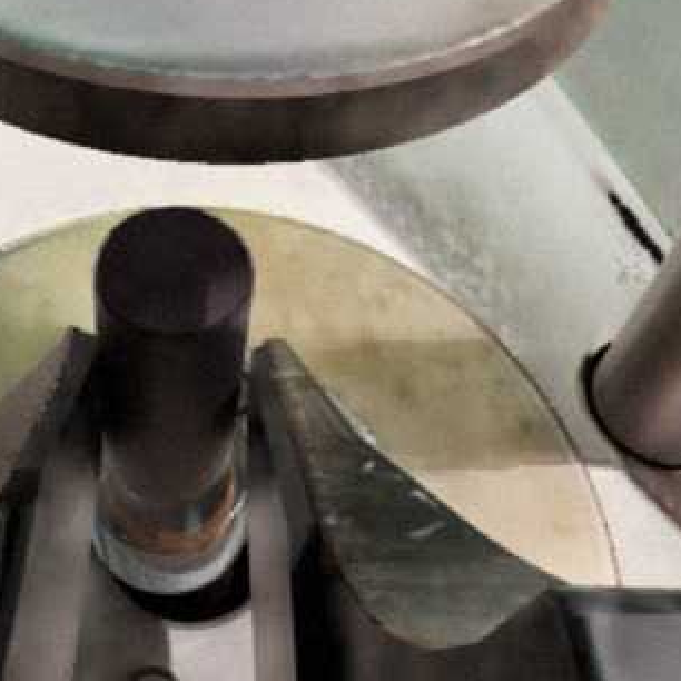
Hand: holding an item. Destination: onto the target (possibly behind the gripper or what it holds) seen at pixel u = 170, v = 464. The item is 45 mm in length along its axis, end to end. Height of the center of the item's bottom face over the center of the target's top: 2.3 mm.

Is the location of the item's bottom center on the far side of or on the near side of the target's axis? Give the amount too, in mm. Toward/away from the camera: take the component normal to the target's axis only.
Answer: Far side, 2 mm
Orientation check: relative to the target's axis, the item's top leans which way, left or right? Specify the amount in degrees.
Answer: Right, 0.3°
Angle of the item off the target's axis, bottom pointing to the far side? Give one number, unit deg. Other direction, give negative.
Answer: +1.3
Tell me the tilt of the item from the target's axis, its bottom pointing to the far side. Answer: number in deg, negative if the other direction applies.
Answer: +1.3
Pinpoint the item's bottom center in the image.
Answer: [169, 443]
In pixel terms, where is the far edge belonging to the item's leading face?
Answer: [170, 384]
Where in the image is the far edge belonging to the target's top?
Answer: [172, 386]
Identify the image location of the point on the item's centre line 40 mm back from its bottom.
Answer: [173, 291]
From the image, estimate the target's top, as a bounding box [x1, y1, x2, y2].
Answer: [85, 387, 256, 549]
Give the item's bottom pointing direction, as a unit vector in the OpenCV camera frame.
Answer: [-0.06, 0.63, 0.77]
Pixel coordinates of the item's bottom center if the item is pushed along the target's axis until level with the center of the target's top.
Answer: [168, 450]
